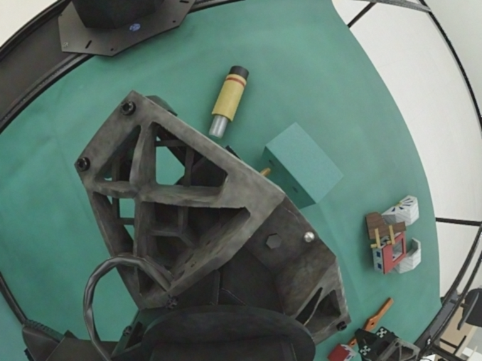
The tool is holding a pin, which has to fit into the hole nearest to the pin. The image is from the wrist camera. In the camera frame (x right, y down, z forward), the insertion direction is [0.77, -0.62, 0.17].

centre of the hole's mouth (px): (271, 163)
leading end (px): (269, 169)
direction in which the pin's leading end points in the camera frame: [0.76, -0.65, -0.07]
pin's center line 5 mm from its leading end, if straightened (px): (265, 172)
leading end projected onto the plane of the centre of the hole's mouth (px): (273, 165)
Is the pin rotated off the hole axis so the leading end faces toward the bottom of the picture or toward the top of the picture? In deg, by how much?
Can't tell exactly from this view: somewhere between 26 degrees up and 6 degrees down. A closer look or another angle would help.
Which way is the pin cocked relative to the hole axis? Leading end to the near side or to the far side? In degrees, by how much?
Hard to tell from this view: probably between 35 degrees to the near side and 0 degrees. I'd look again from closer, or from another side.
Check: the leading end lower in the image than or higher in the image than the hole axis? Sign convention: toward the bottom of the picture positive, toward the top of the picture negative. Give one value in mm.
2.9
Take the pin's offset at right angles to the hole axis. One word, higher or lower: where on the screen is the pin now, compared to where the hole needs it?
lower
